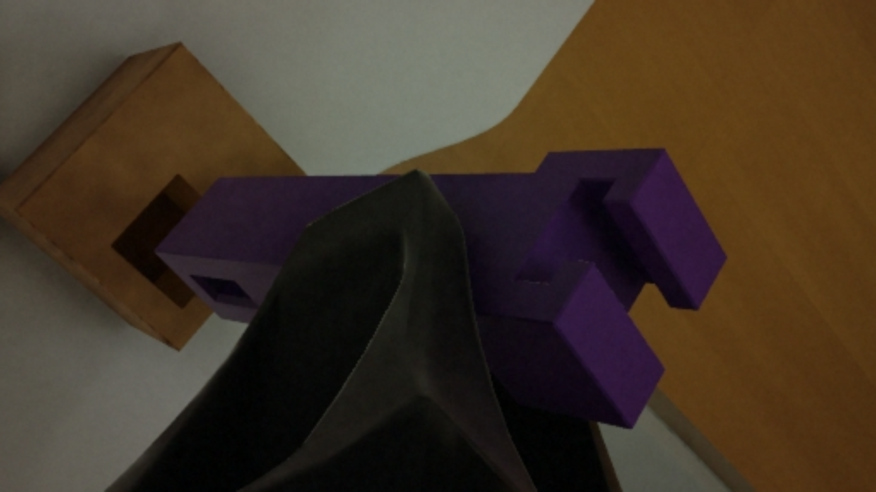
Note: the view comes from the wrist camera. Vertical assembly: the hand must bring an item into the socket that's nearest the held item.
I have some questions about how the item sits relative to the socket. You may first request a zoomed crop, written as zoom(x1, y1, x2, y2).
zoom(80, 100, 360, 380)
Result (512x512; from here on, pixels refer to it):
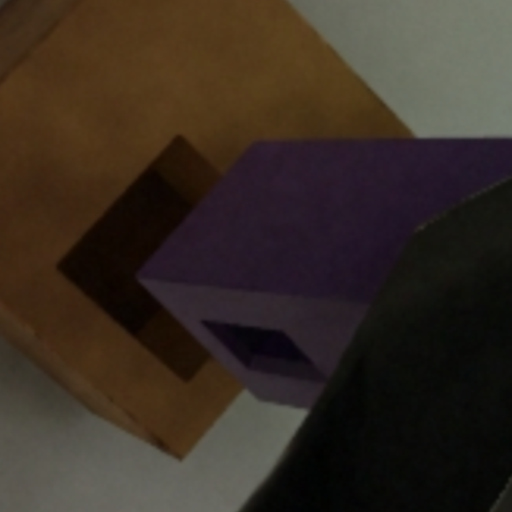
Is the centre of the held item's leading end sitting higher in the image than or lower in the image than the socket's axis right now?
higher
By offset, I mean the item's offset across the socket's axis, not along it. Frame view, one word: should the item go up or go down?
down
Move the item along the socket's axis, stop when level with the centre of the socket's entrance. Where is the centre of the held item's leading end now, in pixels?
(186, 254)
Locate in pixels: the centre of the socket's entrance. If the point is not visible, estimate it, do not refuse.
(182, 259)
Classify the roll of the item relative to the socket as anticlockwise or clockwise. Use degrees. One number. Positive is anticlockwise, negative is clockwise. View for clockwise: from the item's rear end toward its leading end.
-1.5
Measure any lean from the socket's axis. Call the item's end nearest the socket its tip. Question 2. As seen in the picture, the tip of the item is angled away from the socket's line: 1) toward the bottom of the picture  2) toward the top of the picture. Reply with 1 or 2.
1
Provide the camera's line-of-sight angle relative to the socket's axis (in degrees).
18.3
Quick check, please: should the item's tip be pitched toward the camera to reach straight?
No
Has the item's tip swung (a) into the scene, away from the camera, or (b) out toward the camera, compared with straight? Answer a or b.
b
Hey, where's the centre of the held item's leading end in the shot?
(248, 269)
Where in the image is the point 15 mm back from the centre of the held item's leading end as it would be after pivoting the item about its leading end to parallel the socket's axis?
(299, 282)
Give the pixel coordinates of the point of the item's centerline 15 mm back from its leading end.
(321, 276)
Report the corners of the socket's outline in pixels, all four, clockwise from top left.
(179, 132), (302, 252), (186, 384), (54, 266)
